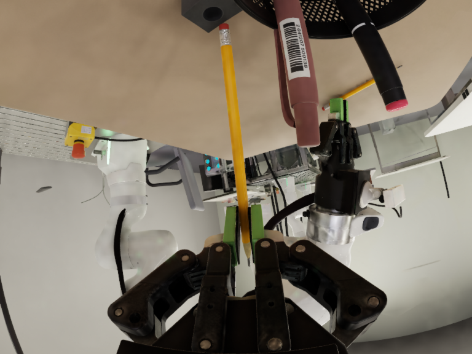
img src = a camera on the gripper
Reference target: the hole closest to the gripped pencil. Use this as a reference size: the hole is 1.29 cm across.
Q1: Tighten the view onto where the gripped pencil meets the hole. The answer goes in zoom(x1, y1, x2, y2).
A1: zoom(180, 0, 280, 100)
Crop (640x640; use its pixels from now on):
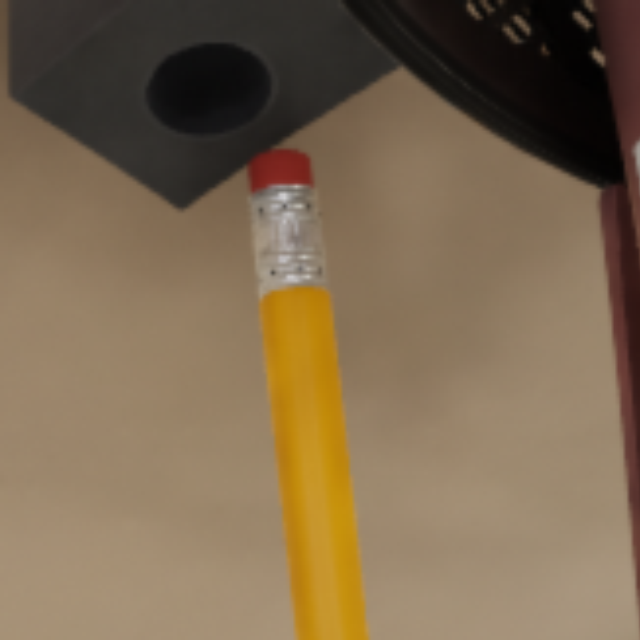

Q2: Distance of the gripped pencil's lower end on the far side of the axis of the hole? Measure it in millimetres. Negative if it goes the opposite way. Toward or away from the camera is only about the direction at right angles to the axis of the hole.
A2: 9.1

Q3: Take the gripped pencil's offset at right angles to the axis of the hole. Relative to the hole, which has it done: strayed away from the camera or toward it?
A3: away

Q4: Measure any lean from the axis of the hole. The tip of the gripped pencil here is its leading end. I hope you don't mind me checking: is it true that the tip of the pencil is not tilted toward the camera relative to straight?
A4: No

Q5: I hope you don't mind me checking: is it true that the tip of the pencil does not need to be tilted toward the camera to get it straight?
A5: Yes

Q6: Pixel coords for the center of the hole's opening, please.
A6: [209, 90]

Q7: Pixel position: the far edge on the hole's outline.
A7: [218, 134]

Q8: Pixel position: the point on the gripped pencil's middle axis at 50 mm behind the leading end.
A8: [328, 599]

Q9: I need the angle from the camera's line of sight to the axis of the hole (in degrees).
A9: 37°

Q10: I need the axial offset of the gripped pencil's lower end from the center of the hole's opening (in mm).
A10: 3.1 mm

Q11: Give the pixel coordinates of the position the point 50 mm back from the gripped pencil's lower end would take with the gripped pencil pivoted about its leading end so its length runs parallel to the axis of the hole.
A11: [348, 516]

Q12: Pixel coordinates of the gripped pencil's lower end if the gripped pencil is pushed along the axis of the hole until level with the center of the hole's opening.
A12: [275, 142]

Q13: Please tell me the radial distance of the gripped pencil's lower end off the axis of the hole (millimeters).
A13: 10.8 mm
